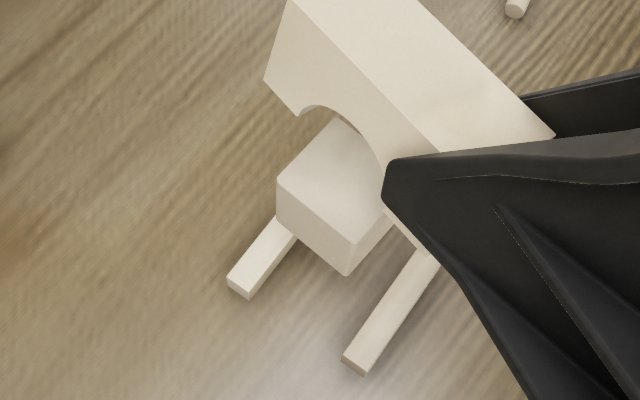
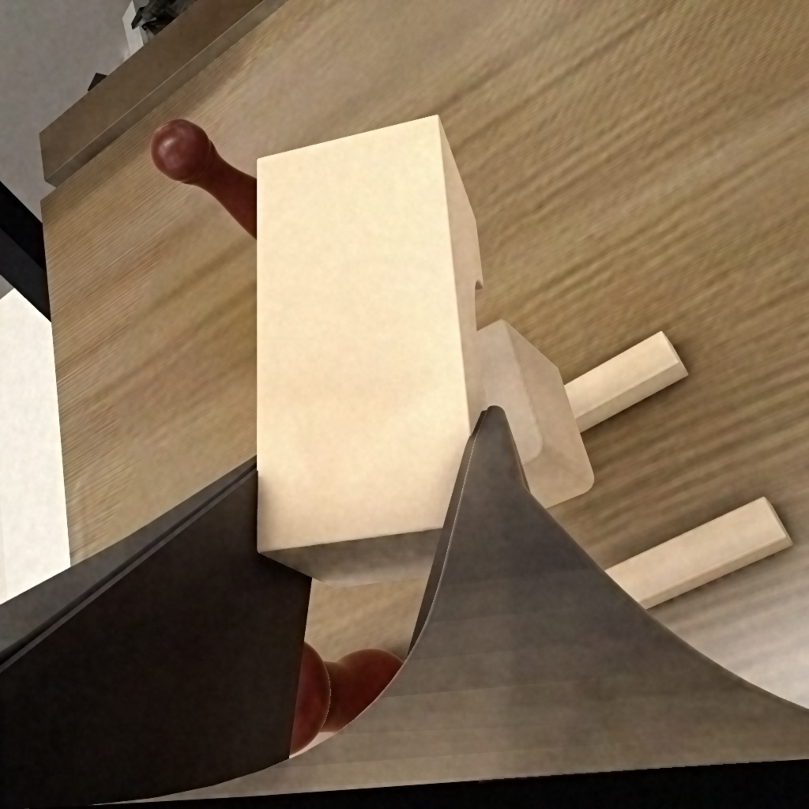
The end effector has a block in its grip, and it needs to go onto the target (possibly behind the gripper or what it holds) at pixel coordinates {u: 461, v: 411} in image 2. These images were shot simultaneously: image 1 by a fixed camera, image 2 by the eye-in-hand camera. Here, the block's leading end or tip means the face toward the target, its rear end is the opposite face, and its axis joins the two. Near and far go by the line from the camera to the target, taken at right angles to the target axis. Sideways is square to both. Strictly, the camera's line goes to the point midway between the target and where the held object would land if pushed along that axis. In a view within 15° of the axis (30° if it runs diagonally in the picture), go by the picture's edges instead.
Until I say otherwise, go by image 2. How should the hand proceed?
Tilt the block's rear end 10° down in the image and 12° away from the camera, pivoting on its leading end. Roll it 10° counterclockwise, as seen from its rear end. Shift the block 2 mm up in the image and 7 mm away from the camera. Then push it straight on.
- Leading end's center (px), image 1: (380, 141)
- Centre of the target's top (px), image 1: (345, 177)
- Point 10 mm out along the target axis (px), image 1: (348, 162)
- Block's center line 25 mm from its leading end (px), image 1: (415, 76)
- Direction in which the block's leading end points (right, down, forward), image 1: [-0.26, 0.54, 0.80]
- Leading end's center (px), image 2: (409, 393)
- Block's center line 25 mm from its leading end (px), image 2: (362, 329)
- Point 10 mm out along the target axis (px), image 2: (436, 396)
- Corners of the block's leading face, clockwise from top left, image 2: (322, 253), (476, 220), (516, 566), (334, 588)
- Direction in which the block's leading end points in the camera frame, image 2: [0.27, 0.35, 0.90]
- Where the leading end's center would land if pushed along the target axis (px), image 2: (480, 436)
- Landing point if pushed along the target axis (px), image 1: (368, 185)
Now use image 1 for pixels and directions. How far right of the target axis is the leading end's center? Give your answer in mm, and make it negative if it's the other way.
7
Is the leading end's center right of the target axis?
Yes
